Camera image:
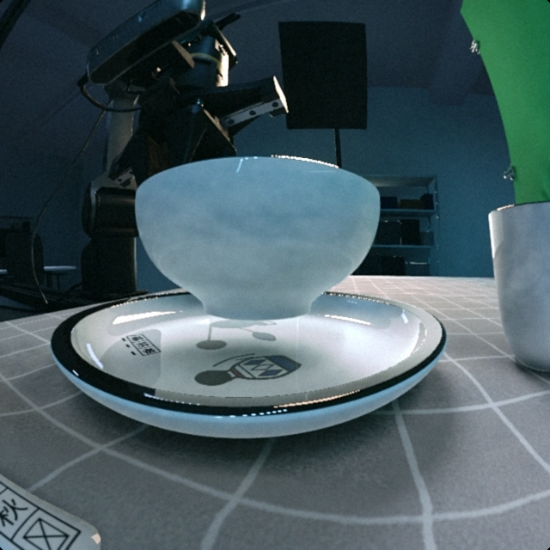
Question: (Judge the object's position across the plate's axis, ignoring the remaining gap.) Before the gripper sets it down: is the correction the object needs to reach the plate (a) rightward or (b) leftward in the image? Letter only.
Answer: b
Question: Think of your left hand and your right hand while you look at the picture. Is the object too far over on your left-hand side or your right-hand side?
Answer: It's too far over on the right-hand side.
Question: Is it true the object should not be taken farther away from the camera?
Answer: No
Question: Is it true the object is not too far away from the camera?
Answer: Yes
